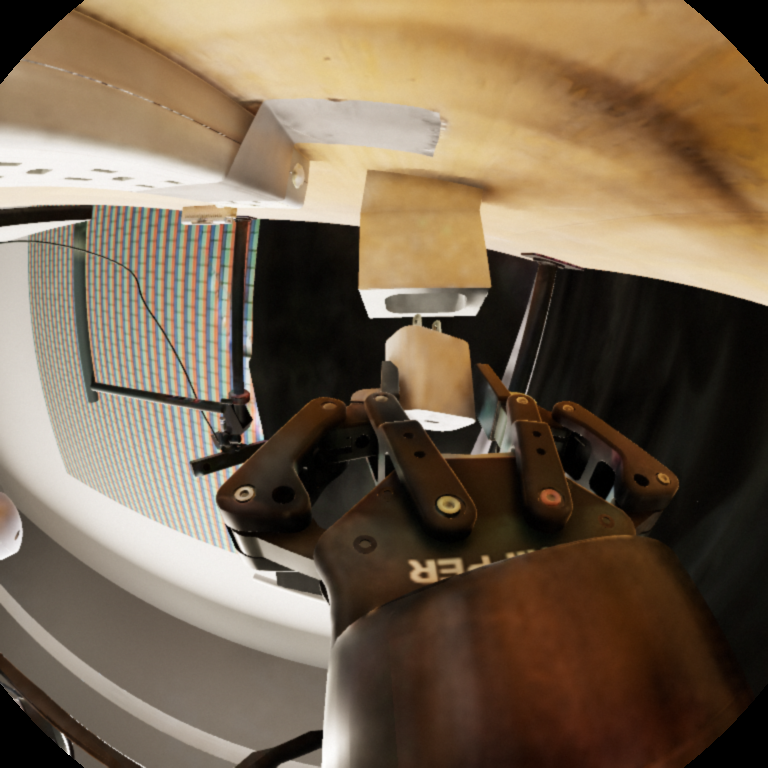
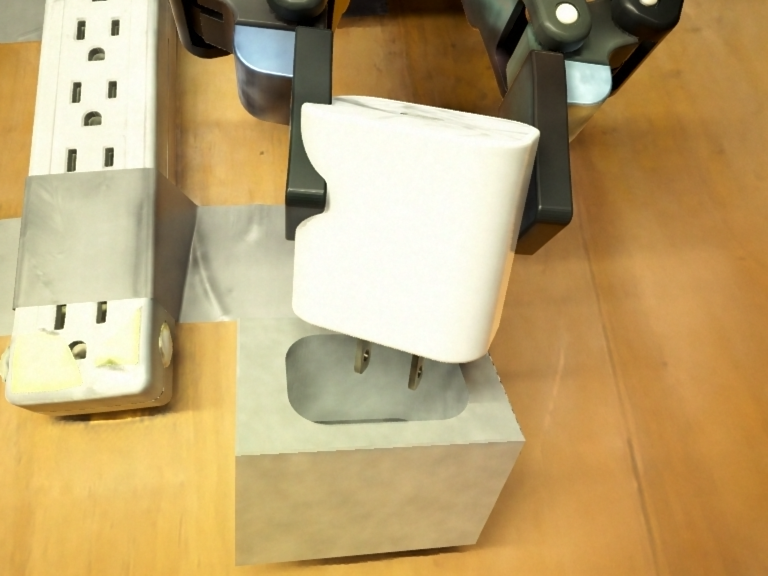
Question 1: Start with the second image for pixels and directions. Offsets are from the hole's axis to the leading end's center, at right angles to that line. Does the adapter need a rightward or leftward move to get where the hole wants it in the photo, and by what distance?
Leftward, 2.6 mm

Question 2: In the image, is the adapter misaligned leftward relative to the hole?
No

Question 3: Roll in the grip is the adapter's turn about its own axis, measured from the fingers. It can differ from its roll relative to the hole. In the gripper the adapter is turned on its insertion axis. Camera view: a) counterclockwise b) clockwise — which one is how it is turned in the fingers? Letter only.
b

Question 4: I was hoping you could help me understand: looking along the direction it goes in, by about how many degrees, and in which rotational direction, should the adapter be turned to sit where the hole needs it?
33° counterclockwise

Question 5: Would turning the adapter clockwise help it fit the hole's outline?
No.

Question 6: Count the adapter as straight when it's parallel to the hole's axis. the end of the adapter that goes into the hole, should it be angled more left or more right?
left

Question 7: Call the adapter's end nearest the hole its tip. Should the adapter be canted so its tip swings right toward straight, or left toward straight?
Left

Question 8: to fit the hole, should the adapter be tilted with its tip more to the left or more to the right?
left

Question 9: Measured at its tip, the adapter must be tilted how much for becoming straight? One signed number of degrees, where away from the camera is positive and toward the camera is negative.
+13°

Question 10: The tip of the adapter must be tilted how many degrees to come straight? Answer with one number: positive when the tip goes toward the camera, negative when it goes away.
-13°

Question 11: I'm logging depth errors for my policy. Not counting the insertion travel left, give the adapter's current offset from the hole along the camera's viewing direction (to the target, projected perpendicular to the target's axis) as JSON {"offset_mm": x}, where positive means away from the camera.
{"offset_mm": -5.9}

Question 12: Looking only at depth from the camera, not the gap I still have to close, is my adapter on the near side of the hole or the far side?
It's on the near side.

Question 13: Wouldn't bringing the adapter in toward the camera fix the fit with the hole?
No
